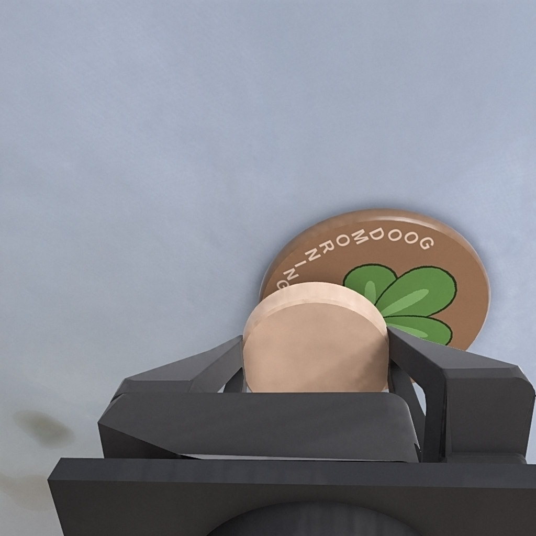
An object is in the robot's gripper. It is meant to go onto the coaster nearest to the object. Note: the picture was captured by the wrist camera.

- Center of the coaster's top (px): (372, 316)
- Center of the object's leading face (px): (315, 343)
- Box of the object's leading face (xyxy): [243, 280, 388, 398]
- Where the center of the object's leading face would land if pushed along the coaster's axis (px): (313, 309)

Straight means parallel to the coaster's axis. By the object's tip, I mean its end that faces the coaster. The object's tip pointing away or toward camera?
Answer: away

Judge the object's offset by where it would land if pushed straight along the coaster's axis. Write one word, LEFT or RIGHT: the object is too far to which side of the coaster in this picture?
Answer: LEFT

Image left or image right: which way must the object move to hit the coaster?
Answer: Image right

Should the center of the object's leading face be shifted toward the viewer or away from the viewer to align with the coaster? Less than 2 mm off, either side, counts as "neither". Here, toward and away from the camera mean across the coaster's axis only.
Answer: Away

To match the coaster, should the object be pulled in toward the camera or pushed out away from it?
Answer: Pushed out

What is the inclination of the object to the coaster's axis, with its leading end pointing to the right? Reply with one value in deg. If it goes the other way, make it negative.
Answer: 0
